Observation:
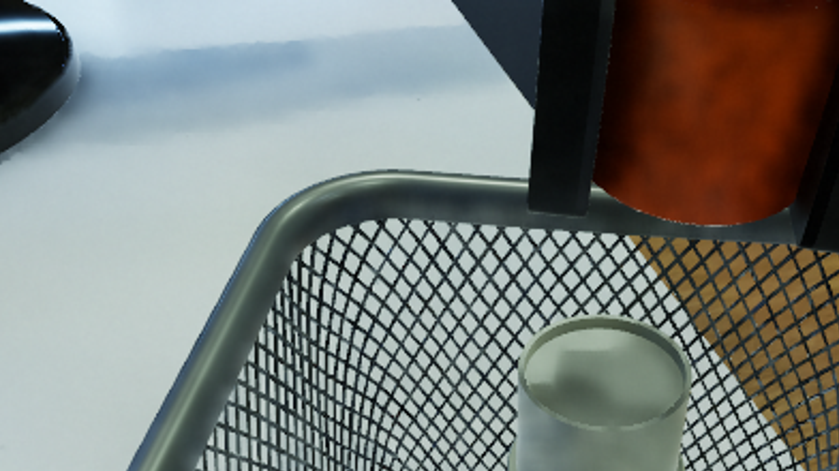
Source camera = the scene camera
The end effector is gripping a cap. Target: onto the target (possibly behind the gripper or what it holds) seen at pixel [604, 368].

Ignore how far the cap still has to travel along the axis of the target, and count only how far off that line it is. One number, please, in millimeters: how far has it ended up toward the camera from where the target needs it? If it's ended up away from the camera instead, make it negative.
-6.7 mm
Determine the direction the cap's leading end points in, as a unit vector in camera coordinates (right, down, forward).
[-0.08, 0.69, 0.72]
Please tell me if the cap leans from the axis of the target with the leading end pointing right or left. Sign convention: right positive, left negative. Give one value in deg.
-3
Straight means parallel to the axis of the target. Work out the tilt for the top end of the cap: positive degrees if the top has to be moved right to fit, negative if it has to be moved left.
-3°
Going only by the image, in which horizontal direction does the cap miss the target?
Rightward
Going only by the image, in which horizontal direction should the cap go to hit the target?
Leftward
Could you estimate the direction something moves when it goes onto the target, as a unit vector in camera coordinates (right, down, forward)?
[-0.03, 0.72, 0.69]
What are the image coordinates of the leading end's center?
[690, 157]
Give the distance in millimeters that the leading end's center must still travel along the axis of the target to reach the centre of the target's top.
28.9 mm
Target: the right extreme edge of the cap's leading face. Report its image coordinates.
[805, 174]
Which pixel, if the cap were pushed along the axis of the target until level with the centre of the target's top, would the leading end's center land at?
[662, 342]
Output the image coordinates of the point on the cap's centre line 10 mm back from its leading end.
[707, 79]
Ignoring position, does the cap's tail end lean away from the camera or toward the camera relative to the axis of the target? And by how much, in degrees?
toward, 2°
